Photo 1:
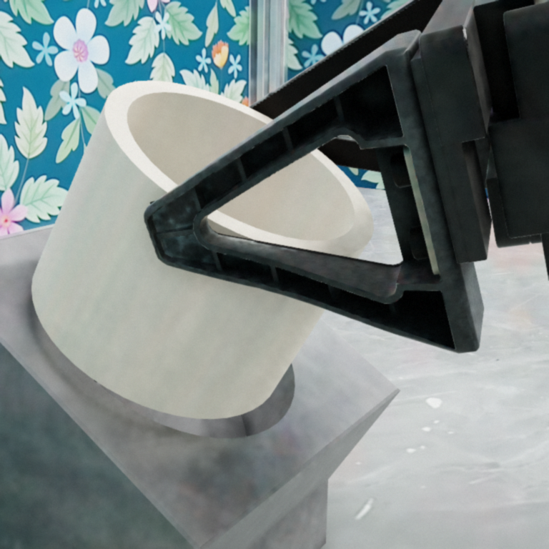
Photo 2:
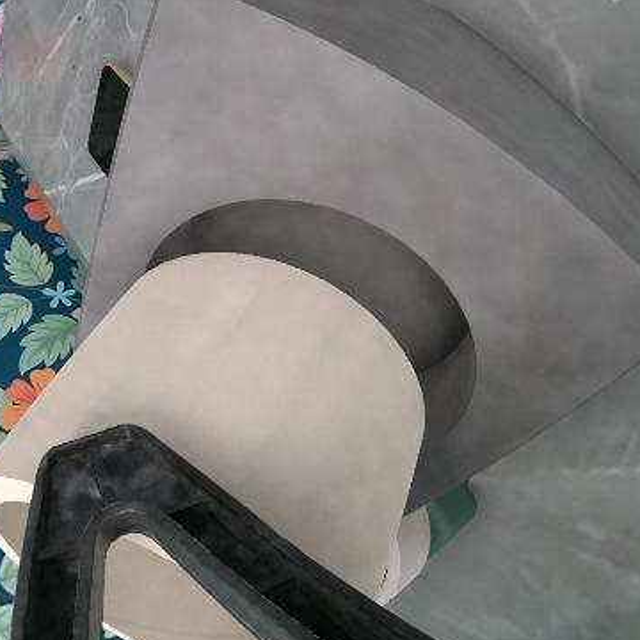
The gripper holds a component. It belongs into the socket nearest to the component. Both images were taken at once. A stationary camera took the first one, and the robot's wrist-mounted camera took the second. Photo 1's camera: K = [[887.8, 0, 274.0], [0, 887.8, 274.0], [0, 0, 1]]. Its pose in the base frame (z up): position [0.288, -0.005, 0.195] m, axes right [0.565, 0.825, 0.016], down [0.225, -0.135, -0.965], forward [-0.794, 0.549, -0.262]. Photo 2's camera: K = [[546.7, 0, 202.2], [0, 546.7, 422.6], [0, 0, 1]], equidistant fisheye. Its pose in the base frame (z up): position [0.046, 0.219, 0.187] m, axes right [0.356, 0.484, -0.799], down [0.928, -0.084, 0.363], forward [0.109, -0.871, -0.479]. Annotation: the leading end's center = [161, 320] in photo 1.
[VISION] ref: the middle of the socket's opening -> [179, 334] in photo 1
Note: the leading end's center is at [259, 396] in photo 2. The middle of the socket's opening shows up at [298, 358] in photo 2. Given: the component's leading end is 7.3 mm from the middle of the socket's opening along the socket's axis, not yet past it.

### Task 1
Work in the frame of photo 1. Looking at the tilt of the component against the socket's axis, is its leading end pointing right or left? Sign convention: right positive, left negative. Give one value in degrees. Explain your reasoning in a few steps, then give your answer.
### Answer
Leading end at [161, 320]
30 mm back along its center line: [202, 243]
If it were straight, that would be at [205, 245]
The difference has a component of 3.9 px left
At about 3.5 px/mm, that's 3.9 / 3.5 = 1.1 mm
Its back end leans asin(1.1 / 30) = 2° that way, so its leading end points right
Answer: +2
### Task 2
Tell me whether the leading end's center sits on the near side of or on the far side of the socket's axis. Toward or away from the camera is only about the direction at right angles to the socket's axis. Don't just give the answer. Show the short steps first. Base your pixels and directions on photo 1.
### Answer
Photo 1: leading end at [161, 320], socket at [179, 334]
Photo 2: leading end at [259, 396], socket at [298, 358]
Let g be the gap along the axis, d the offset away from photo 1's camera, and s the offset to the right in photo 1
s ≈ -7.0 mm
In photo 1 it looks 1.0 mm out along the axis: 0.81 g + 0.58 d + 0.01 s = 1.0
In photo 2 it looks 11.9 mm out along the axis: 0.73 g - 0.67 d - 0.15 s = 11.9
Solving: g = 7.3 mm, d = -8.3 mm
Answer: Near side
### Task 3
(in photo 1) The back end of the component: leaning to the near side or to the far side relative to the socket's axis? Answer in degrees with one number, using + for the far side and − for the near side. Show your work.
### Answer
If it were straight, the component would be seen about 55° from end-on
It's seen about 56° from end-on
Its back end leans 56 - 55 = 1° to the far side, so its leading end points to the near side
Answer: +1
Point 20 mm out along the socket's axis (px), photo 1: [207, 288]
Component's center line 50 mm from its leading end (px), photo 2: [164, 574]
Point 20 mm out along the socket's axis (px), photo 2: [271, 421]
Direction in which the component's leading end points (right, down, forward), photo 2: [0.43, -0.72, 0.55]
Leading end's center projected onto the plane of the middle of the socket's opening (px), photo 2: [269, 375]
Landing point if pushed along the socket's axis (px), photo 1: [152, 336]
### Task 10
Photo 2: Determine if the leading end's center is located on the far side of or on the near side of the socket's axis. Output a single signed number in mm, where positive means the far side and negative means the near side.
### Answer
+9.8
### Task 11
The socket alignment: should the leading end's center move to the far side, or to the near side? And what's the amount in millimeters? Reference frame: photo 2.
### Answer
Near side, 9.8 mm
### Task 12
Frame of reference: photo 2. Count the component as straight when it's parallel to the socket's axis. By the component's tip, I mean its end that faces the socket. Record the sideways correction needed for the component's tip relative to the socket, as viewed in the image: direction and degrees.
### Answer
Left, 2°
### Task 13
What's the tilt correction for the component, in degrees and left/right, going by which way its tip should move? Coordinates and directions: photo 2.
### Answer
2° left
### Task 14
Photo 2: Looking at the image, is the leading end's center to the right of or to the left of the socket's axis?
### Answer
Left
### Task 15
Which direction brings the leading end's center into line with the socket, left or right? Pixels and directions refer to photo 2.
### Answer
Right
